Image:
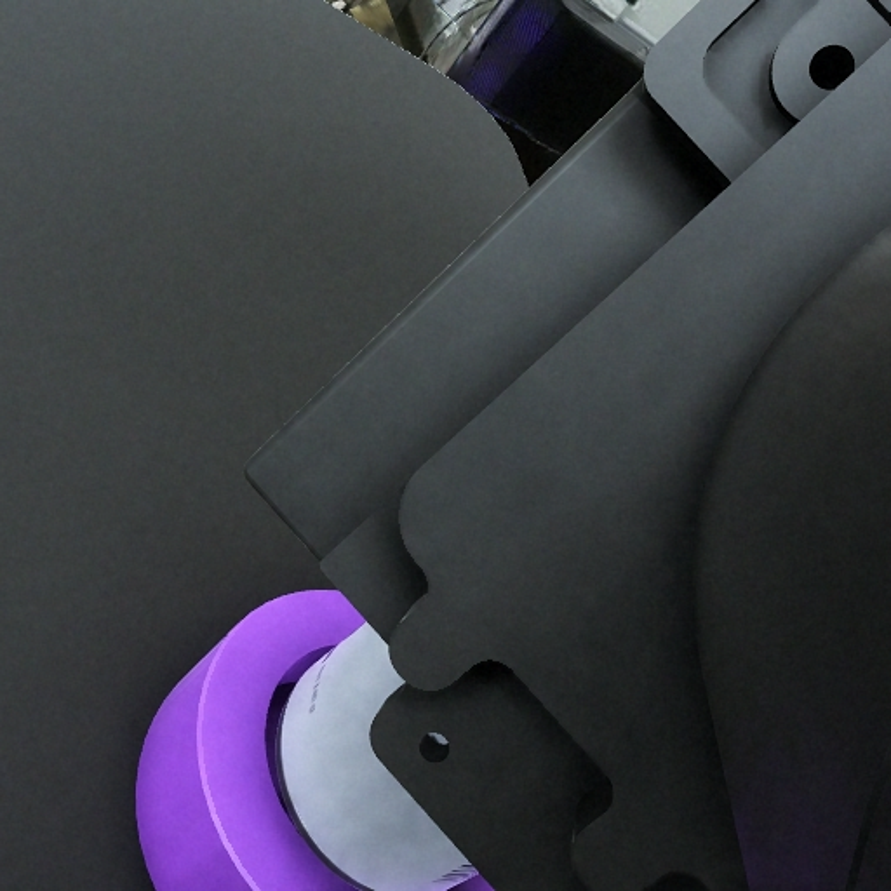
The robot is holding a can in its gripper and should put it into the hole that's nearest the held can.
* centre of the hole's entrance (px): (376, 757)
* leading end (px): (380, 772)
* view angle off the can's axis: 42°
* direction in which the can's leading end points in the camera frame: [-0.61, 0.57, 0.55]
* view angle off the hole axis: 42°
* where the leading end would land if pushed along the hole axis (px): (372, 777)
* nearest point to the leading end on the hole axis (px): (384, 752)
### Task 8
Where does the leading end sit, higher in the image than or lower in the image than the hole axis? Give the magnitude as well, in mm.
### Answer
lower, 2.9 mm
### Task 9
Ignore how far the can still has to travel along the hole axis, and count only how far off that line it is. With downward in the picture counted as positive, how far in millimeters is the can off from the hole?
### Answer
+2.9 mm
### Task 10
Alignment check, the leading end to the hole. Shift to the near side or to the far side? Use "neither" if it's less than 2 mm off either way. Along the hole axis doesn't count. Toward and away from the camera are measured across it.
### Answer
far side
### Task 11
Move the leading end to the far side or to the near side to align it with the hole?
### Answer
far side
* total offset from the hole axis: 4.8 mm
